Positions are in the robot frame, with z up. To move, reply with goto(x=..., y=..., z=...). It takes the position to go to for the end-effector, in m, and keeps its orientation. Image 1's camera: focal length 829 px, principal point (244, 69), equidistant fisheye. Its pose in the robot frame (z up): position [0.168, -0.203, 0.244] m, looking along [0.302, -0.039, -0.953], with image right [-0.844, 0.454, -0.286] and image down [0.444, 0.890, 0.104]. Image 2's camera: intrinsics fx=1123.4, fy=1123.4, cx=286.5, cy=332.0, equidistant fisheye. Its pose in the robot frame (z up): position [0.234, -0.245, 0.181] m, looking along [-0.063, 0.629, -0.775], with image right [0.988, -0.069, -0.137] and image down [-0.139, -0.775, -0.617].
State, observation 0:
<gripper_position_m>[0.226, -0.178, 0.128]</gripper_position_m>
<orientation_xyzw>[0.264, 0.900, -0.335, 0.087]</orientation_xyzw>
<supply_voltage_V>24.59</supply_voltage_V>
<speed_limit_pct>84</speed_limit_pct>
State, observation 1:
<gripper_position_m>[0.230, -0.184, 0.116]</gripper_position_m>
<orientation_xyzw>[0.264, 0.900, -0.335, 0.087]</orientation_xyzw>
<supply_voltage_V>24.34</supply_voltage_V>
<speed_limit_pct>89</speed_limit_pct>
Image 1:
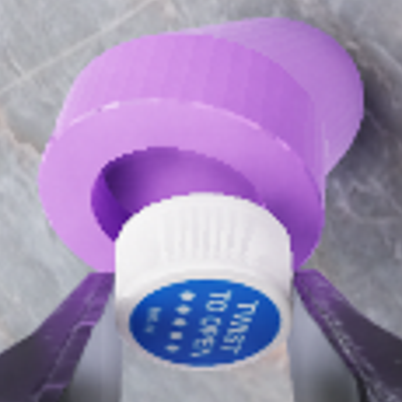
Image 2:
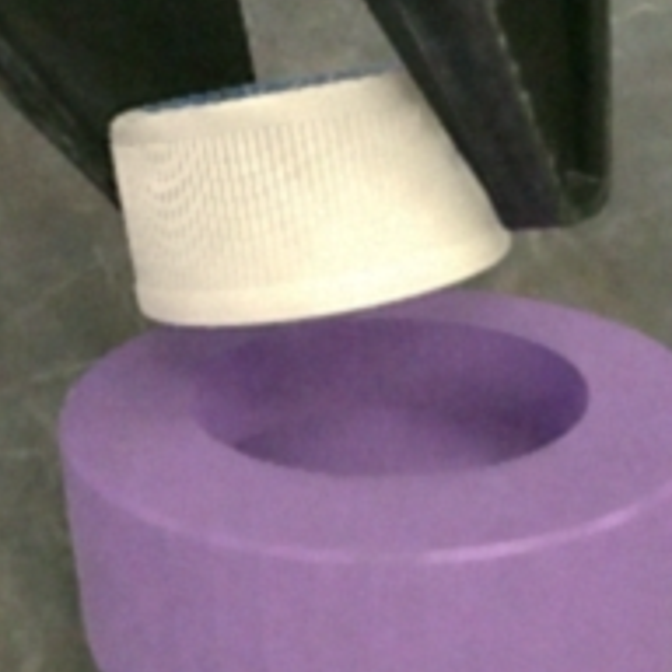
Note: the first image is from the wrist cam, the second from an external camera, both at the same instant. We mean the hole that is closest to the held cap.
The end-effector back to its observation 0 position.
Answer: goto(x=0.226, y=-0.178, z=0.128)

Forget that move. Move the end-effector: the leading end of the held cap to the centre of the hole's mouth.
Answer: goto(x=0.234, y=-0.192, z=0.110)

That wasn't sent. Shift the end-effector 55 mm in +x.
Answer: goto(x=0.285, y=-0.184, z=0.116)
